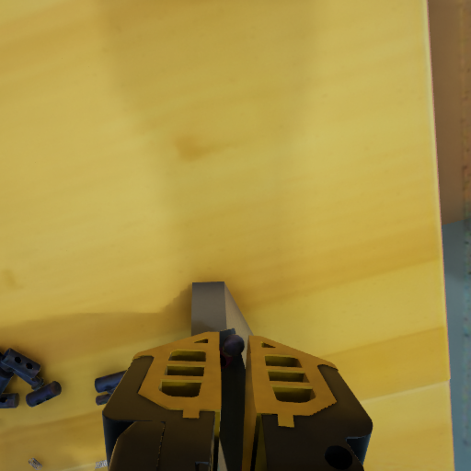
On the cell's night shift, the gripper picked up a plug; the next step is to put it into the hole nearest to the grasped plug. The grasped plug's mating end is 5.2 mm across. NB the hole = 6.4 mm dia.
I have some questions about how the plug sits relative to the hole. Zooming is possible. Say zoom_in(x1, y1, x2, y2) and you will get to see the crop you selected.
zoom_in(190, 300, 290, 400)
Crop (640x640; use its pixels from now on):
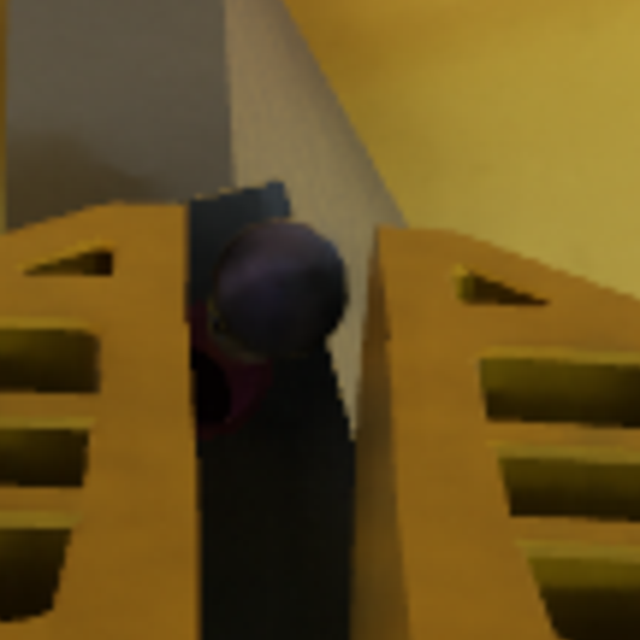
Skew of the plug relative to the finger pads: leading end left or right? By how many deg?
left, 4°
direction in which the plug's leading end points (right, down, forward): [-0.11, 0.32, 0.94]
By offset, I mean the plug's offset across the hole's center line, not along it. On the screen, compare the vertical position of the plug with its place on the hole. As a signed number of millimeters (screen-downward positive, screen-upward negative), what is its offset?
-2.7 mm
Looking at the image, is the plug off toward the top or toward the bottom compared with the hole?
It's off toward the top of the image.
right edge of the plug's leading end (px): [294, 319]
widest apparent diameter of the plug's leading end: 91 px
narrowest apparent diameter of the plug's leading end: 87 px
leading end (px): [249, 318]
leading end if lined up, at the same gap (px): [209, 363]
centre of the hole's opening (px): [204, 369]
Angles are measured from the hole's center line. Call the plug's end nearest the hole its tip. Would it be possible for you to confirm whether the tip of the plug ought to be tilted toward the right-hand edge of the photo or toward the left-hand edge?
It ought to be tilted toward the left-hand edge.
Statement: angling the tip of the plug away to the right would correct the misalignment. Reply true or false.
false
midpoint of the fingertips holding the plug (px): [272, 319]
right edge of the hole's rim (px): [258, 371]
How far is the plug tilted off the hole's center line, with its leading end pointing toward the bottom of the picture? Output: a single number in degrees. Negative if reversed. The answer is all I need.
-5
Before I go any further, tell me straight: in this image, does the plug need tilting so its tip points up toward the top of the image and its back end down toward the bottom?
No
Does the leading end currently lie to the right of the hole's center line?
yes
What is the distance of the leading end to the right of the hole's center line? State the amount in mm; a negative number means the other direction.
2.3
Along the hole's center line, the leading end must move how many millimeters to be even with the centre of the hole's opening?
Hard to tell when looking along the axis: probably 0 to 5 mm. A look from the side would help.
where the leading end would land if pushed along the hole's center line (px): [244, 324]
